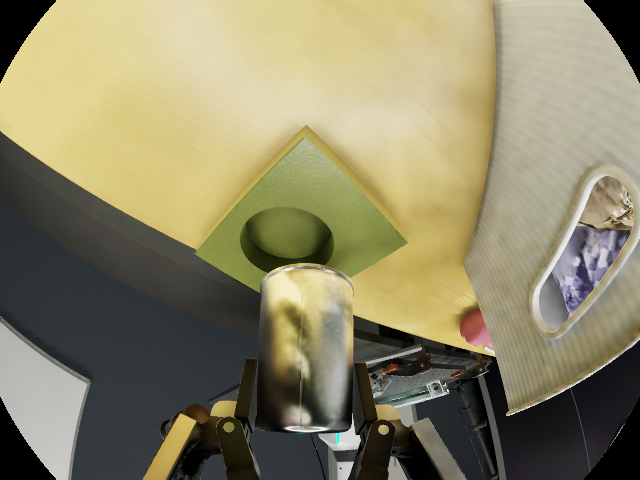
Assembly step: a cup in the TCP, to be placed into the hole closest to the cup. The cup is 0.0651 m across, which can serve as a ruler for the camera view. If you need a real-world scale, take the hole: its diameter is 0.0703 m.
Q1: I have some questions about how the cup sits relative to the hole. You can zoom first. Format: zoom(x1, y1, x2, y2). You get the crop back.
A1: zoom(90, 120, 450, 480)
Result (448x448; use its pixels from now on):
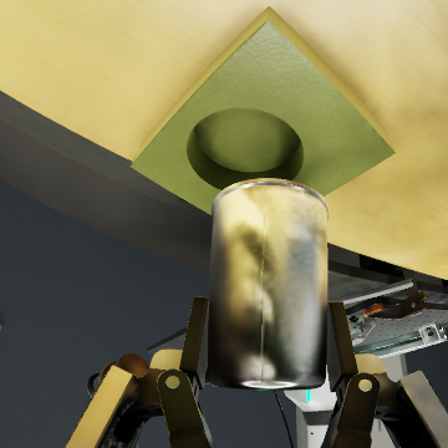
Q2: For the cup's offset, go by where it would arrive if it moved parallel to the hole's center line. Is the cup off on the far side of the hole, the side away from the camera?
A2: Yes
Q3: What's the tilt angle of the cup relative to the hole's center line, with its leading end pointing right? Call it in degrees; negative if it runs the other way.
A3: 0
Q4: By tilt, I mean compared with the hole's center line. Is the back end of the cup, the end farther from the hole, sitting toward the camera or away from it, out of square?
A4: Away from it
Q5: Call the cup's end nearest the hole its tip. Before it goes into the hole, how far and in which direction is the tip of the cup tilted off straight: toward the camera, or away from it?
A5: 4° toward the camera
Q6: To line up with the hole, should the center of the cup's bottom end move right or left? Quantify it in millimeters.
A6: Left, 16.8 mm
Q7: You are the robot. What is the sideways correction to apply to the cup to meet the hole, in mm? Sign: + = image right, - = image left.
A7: -16.8 mm
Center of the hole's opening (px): (244, 157)
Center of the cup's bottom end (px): (270, 214)
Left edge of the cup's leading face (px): (211, 210)
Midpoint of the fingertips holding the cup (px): (267, 307)
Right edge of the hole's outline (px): (303, 161)
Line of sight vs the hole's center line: 43 degrees
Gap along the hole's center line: 31.3 mm
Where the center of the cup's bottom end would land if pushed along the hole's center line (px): (271, 174)
